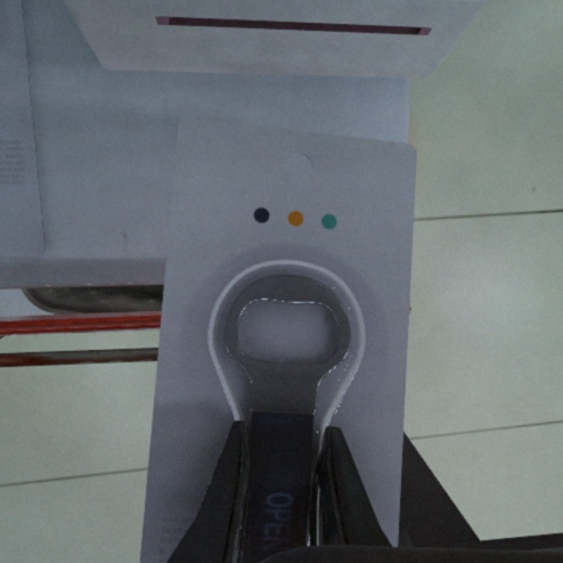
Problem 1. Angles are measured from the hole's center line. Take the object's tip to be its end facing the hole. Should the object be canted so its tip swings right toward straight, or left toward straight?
Left
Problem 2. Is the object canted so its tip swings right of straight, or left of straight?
Right
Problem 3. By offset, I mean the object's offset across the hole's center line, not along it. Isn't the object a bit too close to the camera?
No
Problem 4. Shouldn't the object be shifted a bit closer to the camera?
Yes
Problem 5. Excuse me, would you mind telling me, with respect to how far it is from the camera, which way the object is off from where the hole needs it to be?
Too far from the camera
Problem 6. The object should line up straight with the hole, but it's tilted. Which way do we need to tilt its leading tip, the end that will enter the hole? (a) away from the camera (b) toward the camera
b
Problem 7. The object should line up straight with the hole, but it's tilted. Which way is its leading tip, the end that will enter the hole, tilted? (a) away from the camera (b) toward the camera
a
